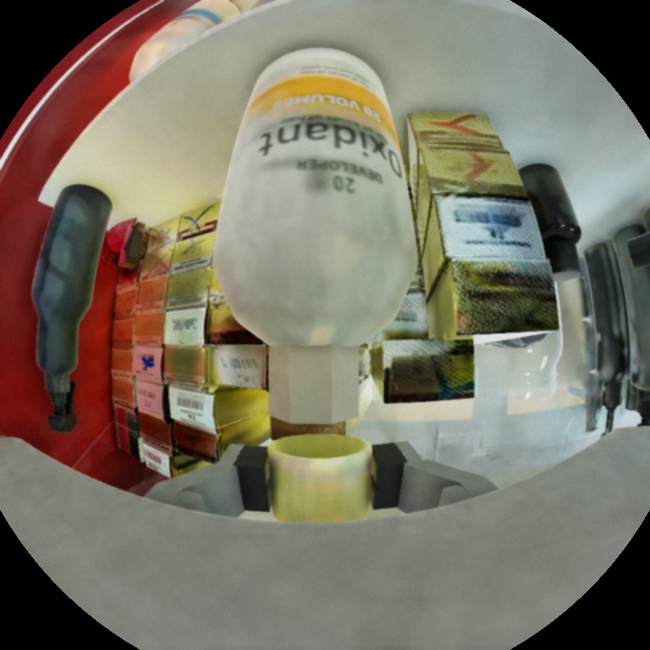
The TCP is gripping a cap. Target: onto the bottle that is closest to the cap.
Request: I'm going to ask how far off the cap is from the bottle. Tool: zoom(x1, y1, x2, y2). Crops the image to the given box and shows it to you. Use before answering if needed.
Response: zoom(230, 380, 390, 540)
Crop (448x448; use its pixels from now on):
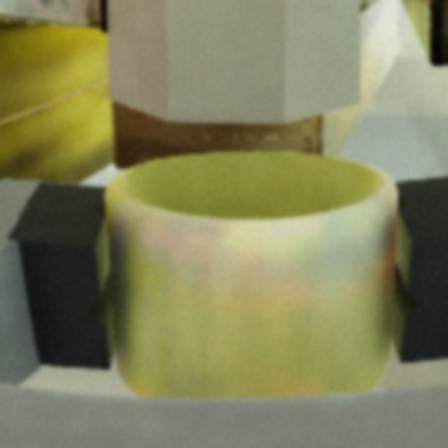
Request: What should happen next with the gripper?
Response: Tilt the cap's back end 5° away from the viewer, pivoting on its leading end. Move the cap 2 mm to the left and 2 mm toward the viewer. Then push it straight on.
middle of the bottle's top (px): (236, 92)
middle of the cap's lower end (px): (251, 180)
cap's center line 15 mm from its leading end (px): (252, 294)
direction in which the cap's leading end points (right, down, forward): [-0.01, -0.98, 0.19]
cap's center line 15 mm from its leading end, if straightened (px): (252, 290)
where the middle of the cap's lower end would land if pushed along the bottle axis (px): (250, 89)
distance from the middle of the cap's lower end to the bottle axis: 2 mm
